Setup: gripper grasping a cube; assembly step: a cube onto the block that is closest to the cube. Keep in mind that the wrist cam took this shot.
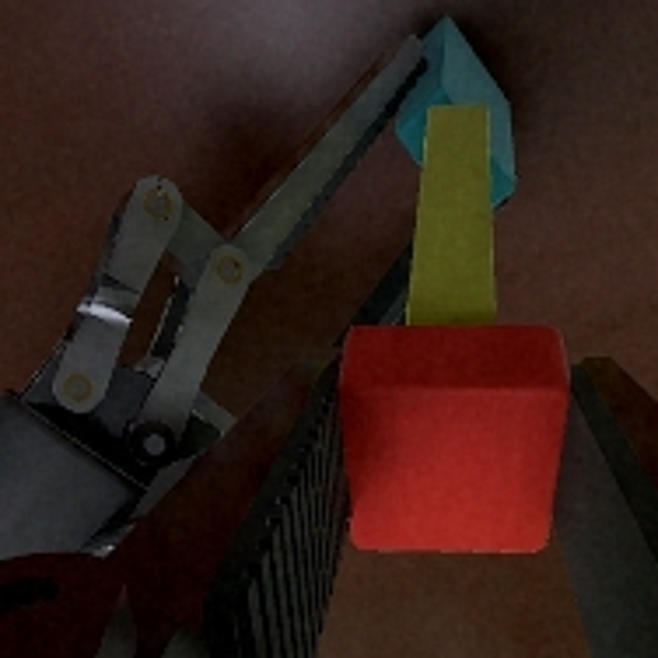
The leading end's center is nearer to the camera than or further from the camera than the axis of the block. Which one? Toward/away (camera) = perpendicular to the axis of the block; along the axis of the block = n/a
Nearer

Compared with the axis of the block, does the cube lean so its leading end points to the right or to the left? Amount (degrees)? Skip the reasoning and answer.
1° left

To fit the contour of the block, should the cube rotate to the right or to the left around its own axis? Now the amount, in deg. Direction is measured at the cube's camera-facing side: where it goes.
2° left

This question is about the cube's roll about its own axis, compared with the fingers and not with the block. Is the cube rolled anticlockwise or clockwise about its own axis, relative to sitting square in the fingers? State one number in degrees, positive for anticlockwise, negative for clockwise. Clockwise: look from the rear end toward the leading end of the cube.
-1

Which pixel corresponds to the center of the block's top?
x=451, y=394

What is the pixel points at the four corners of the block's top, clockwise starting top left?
x=405, y=315, x=496, y=313, x=490, y=462, x=413, y=463

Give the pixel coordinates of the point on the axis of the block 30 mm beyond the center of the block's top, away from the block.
x=449, y=525

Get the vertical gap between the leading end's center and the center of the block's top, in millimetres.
9.3

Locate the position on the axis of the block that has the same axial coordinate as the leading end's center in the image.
x=450, y=430

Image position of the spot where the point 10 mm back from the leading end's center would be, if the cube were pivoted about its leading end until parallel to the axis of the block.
x=450, y=455

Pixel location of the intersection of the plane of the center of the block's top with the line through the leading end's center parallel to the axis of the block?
x=451, y=376
